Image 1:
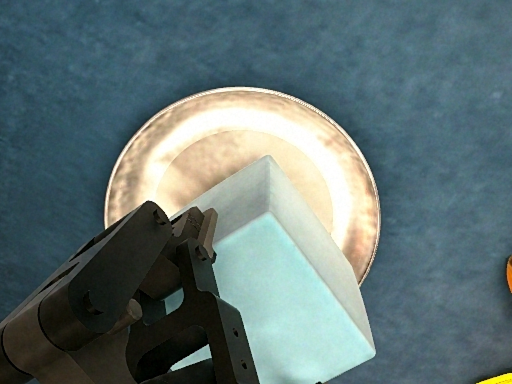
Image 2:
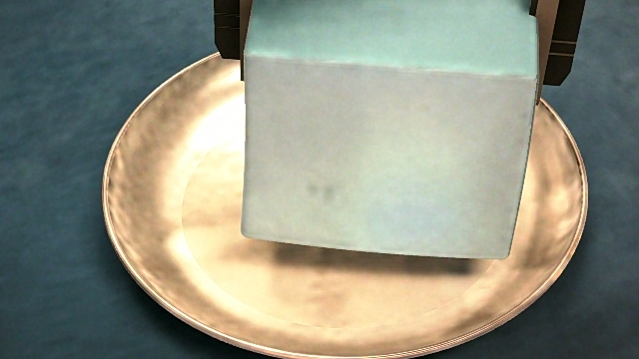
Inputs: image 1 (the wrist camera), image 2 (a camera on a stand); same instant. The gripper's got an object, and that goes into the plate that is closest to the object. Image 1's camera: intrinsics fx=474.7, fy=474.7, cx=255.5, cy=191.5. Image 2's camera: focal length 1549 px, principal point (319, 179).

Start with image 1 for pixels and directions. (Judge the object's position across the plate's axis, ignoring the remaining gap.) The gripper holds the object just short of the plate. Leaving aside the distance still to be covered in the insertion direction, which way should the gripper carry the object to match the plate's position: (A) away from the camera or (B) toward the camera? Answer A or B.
B

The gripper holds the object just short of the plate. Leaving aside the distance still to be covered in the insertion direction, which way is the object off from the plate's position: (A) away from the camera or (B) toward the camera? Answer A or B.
A

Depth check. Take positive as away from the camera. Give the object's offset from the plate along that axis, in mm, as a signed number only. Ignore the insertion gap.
+7.3

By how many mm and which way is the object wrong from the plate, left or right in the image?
6.3 mm right

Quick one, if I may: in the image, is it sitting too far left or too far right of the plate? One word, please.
right

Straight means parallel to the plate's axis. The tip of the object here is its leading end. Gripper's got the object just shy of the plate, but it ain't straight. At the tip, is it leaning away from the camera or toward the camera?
Toward

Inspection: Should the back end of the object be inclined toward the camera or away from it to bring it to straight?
The back end should be inclined 3° toward the camera.

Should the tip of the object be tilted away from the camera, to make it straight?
Yes
